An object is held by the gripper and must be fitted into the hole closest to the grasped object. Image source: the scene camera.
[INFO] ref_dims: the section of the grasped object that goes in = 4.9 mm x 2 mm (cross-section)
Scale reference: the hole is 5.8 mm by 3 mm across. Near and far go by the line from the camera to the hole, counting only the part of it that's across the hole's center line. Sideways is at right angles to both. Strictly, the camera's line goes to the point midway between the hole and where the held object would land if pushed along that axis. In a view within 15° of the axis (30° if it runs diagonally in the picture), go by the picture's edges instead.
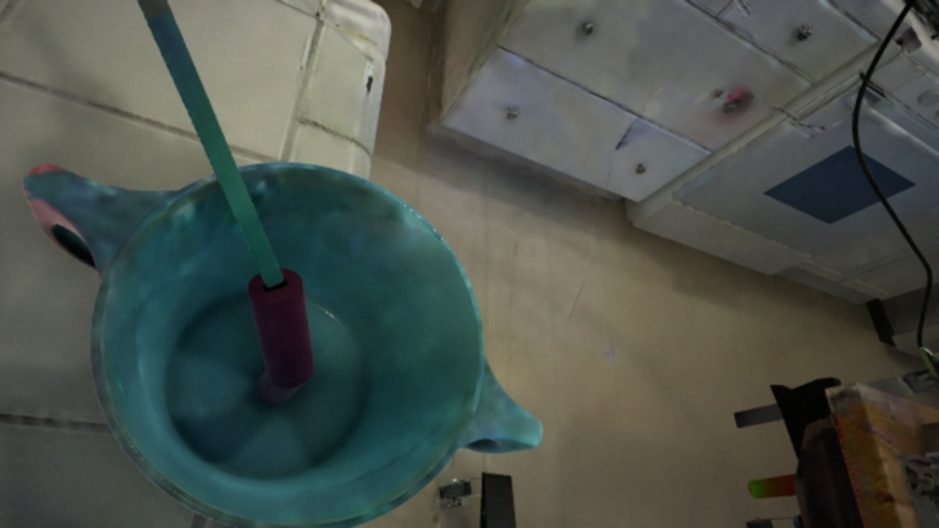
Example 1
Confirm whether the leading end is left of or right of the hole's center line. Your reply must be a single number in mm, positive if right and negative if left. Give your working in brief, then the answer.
Leading end at (275, 283), hole at (275, 285)
Gap along the axis ≈ 0.6 mm
Pushed straight in, it lands at (275, 285)
Its miss has a component of 0.5 px right
Scale that way ≈ 4.02 px/mm
Offset = 0.5 / 4.02 = 0.1 mm
So: 0.1

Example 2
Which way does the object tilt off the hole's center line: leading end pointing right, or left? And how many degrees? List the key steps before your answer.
Leading end at (275, 283)
50 mm back along its center line: (194, 96)
If it were straight, that would be at (242, 102)
The difference has a component of 47.9 px left
At about 5.32 px/mm, that's 47.9 / 5.32 = 9.0 mm
Its rear end leans asin(9.0 / 50) = 10° that way, so its leading end points right
So: right, 10 degrees

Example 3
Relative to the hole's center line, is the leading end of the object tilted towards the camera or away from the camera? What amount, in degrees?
towards, 9 degrees

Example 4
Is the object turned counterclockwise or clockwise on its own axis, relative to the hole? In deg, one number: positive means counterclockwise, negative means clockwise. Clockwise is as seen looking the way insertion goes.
-4
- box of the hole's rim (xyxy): [262, 278, 288, 292]
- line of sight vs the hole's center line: 48 degrees
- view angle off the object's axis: 58 degrees
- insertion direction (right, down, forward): [-0.11, 0.76, 0.64]
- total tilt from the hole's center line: 14 degrees
